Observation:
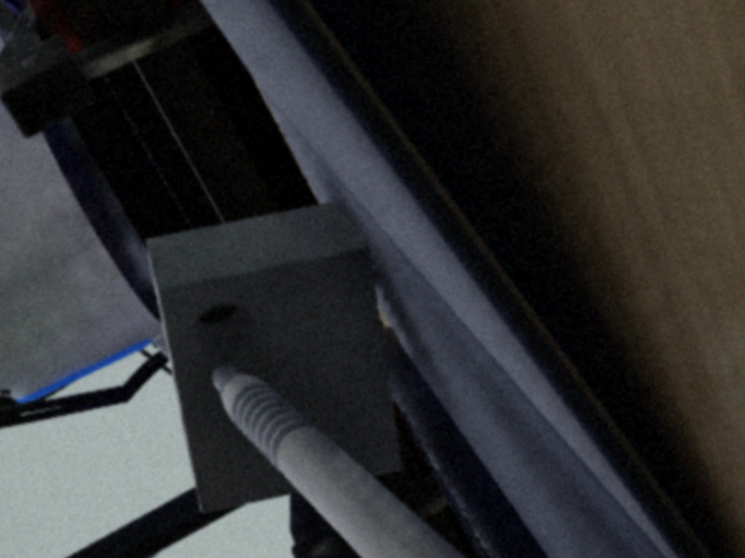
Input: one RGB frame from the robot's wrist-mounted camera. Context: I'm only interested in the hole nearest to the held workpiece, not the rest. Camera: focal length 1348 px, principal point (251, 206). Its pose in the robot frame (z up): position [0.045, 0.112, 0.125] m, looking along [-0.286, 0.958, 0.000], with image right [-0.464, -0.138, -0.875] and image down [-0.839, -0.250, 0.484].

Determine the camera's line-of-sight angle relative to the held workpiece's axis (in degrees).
20

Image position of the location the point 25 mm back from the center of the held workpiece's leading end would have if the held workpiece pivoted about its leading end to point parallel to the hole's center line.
(238, 428)

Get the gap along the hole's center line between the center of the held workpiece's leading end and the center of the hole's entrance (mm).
7.6

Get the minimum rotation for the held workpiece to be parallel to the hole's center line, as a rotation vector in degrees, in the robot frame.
[-10, 0, -2]

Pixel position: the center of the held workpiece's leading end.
(221, 375)

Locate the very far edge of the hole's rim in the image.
(237, 368)

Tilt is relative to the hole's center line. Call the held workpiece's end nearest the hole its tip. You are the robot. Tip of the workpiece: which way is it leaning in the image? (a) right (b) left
b

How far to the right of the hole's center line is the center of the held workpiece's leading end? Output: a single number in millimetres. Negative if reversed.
-3.3

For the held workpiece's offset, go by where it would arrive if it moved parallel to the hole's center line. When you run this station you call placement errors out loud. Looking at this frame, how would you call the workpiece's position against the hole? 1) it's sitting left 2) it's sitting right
1

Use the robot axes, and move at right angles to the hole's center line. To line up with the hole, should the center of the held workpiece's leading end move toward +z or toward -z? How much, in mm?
4.0 mm -z

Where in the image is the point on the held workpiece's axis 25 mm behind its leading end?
(257, 410)

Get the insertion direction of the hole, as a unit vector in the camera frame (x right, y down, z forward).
[-0.14, -0.25, 0.96]

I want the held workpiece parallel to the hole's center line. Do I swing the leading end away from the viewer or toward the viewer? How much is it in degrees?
4° toward

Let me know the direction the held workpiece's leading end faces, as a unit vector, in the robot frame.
[-0.04, 0.98, 0.18]

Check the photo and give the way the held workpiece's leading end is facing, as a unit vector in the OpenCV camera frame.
[-0.27, -0.12, 0.95]

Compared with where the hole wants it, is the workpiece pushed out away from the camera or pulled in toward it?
Pushed out

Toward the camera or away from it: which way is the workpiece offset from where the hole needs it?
Away

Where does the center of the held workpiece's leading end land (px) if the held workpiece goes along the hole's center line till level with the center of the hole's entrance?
(217, 361)

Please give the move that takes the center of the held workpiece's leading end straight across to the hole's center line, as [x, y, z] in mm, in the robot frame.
[3.5, 0.0, -4.0]

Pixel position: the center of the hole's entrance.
(226, 337)
